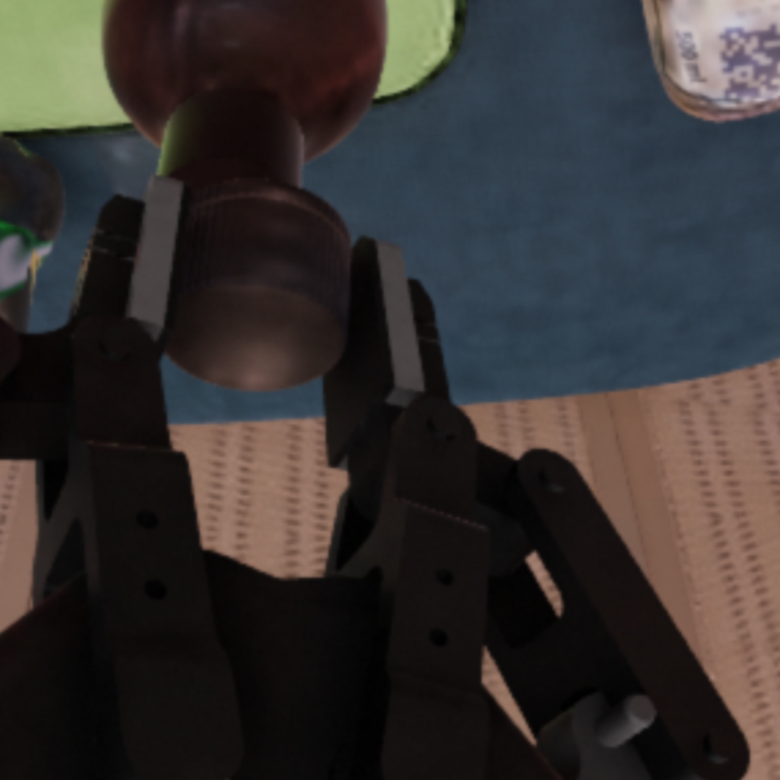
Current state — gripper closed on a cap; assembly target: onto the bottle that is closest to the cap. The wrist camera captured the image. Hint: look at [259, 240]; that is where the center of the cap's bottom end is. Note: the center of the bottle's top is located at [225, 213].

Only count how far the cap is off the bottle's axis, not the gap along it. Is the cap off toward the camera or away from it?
toward

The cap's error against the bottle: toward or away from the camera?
Toward

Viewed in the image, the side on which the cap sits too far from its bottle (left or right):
Right

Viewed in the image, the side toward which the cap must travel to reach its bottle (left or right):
Left

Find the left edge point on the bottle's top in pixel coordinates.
[150, 205]

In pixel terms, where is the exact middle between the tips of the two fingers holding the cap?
[258, 270]

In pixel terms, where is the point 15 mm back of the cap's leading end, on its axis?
[253, 306]

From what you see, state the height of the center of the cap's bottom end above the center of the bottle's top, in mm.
8.2

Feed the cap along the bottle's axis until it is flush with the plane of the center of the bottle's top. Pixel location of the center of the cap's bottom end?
[262, 207]

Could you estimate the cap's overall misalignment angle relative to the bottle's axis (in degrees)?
0.9
